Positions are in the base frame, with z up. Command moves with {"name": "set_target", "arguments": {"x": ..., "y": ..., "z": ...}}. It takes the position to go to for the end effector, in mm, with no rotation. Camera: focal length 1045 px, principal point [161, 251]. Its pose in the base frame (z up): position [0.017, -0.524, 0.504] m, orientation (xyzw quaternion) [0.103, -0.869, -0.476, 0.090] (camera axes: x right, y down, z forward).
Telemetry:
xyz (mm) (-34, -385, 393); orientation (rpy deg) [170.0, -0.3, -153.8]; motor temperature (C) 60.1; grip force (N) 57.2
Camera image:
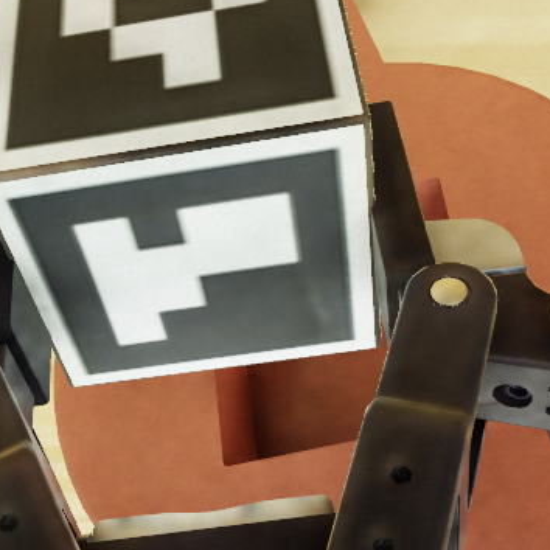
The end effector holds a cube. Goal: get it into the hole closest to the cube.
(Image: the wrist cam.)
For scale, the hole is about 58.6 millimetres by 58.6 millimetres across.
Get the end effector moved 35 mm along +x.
{"name": "set_target", "arguments": {"x": 1, "y": -385, "z": 393}}
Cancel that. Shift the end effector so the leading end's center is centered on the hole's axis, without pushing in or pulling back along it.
{"name": "set_target", "arguments": {"x": -45, "y": -393, "z": 392}}
